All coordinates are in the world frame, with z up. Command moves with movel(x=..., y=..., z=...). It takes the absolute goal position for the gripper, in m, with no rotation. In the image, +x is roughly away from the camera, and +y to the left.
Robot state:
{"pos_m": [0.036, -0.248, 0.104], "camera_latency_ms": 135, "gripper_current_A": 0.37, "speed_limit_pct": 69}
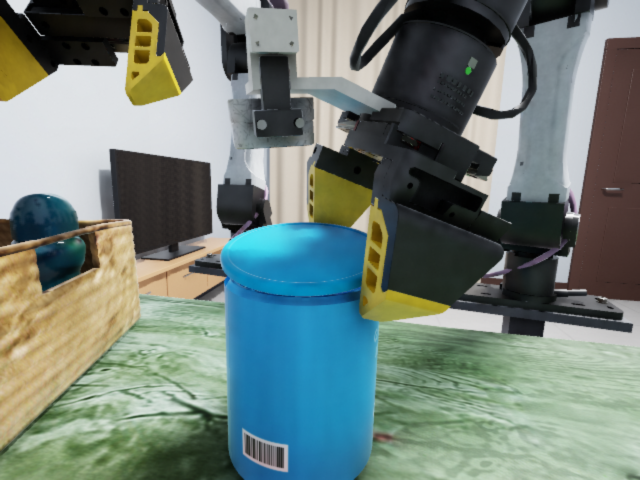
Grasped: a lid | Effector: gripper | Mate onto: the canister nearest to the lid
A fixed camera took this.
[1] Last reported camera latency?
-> 135 ms
